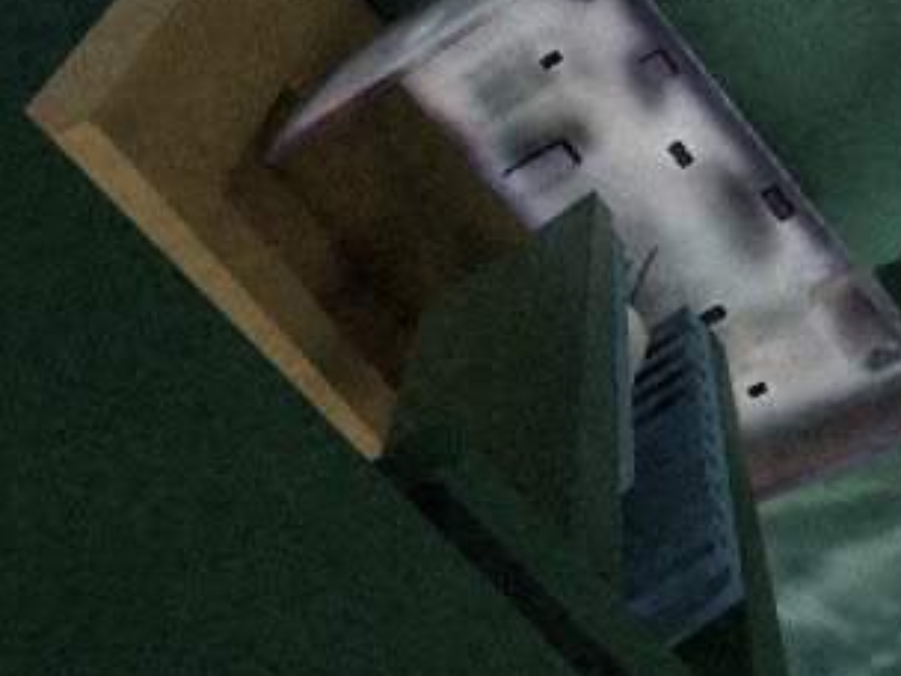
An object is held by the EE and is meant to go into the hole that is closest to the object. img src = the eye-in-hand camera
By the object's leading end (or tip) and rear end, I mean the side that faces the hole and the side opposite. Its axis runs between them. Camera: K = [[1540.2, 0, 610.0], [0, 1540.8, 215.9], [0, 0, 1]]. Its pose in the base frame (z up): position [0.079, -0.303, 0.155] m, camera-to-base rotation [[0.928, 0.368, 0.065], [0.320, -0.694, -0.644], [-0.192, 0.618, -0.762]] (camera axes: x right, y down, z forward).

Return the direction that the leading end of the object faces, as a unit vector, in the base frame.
[-0.53, -0.84, 0.08]
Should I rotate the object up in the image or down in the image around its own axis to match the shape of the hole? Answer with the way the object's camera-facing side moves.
Down
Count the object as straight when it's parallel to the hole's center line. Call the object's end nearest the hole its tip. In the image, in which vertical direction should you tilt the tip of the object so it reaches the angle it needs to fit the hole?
Up
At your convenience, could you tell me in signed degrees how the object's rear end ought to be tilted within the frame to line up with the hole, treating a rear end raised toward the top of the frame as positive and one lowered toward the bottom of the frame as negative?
-8°
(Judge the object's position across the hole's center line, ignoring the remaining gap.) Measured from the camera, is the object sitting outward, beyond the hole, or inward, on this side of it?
Inward
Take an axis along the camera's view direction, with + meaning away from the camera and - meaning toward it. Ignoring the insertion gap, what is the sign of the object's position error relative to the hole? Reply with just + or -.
-
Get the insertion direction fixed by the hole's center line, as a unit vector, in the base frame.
[-0.64, -0.77, 0.00]
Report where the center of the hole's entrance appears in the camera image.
[423, 336]
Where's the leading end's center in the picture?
[484, 318]
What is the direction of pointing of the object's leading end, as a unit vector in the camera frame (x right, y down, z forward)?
[-0.78, 0.44, 0.45]
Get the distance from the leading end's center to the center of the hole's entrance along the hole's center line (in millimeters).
13 mm
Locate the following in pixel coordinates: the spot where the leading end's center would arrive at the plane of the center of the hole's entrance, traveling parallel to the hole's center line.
[402, 346]
